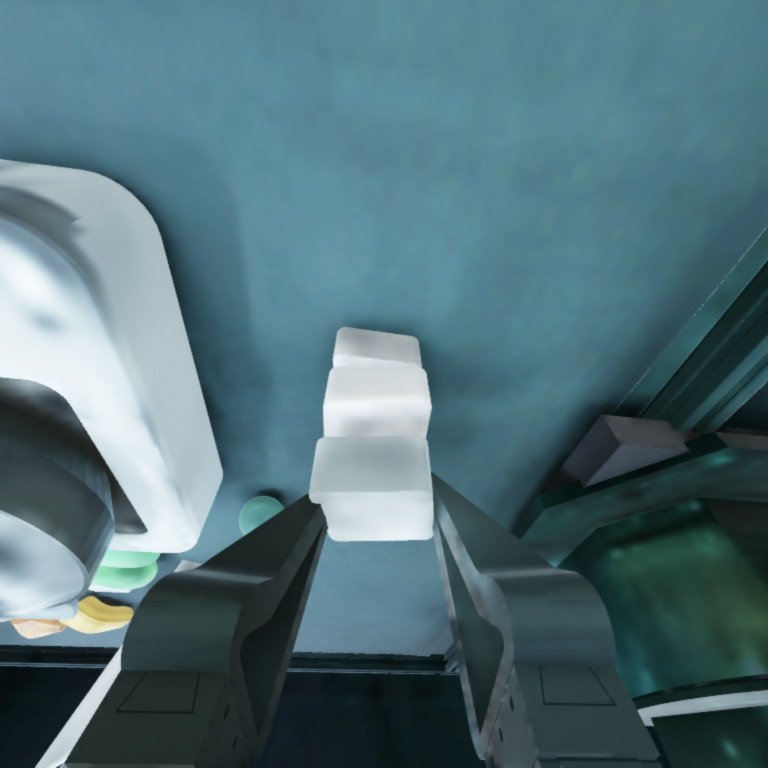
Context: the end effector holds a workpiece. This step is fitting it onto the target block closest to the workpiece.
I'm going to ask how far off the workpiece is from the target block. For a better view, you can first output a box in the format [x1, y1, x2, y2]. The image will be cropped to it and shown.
[280, 350, 500, 570]
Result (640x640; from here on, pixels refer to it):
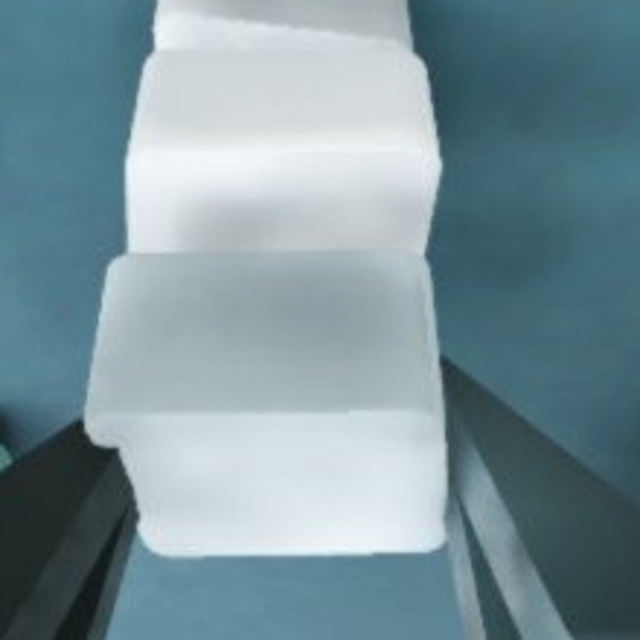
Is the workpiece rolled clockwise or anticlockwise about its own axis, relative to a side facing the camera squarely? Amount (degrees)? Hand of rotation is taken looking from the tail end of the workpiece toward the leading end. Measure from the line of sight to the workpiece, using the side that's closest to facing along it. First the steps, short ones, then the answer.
Across its leading end, its midline runs from (136, 338) to (435, 327)
Square to the camera, that would run from (134, 330) to (434, 335)
So it's rolled about 6° anticlockwise
Answer: 6° anticlockwise
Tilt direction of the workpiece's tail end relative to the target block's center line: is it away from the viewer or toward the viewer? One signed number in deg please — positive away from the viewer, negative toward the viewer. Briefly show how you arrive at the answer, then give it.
Leading end at (284, 333)
20 mm back along its center line: (281, 479)
If it were straight, that would be at (283, 471)
The difference has a component of 8.9 px away from the viewer
At about 4.39 px/mm, that's 8.9 / 4.39 = 2.0 mm
Its tail end leans asin(2.0 / 20) = 6° that way, so its leading end points toward the viewer
Answer: +6
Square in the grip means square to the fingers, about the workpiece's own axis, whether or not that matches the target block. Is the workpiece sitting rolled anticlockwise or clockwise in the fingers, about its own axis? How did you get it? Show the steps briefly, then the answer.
Across its leading end, its midline runs from (136, 338) to (435, 327)
Square in the fingers, that would run from (134, 330) to (434, 335)
So it's rolled about 6° anticlockwise
Answer: anticlockwise
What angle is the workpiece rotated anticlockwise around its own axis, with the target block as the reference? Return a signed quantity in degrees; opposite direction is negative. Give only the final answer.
+6
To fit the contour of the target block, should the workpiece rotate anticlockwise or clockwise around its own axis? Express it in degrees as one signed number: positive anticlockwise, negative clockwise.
-6
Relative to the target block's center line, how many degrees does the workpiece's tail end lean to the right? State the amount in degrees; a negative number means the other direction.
-1
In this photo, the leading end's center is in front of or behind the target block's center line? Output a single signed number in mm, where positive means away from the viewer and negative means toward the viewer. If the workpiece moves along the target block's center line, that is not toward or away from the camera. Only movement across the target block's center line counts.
+5.4
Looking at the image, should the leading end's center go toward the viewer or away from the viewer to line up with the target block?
toward
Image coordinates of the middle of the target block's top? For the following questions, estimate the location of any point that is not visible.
(273, 260)
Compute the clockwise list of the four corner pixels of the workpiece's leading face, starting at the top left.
(101, 250), (435, 235), (434, 401), (164, 410)
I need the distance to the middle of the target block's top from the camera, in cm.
14.2 cm
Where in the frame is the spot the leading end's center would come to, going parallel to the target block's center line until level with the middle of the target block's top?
(285, 286)
